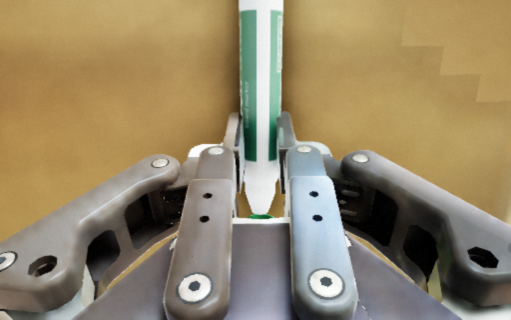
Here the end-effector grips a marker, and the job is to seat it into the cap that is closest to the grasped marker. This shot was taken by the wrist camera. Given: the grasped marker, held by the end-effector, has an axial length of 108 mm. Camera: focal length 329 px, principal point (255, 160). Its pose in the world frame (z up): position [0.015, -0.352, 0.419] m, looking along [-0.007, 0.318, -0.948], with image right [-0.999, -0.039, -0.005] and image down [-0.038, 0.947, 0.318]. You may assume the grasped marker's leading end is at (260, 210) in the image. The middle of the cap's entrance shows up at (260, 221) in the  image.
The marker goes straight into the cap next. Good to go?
Yes. It's lined up and straight, so push it straight in.
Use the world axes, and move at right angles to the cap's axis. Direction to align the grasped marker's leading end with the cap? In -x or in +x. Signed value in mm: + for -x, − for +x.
0.5
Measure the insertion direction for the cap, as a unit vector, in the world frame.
[-0.03, 1.00, 0.00]
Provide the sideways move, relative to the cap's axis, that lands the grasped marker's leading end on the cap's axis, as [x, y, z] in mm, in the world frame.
[-0.5, 0.0, 0.3]
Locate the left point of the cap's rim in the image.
(246, 221)
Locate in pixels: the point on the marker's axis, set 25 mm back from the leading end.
(260, 162)
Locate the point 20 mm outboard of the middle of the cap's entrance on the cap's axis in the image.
(261, 184)
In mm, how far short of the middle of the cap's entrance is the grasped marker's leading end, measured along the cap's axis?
5.7 mm
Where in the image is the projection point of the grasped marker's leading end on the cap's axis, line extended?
(261, 211)
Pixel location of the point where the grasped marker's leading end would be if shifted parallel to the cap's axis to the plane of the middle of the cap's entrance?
(260, 221)
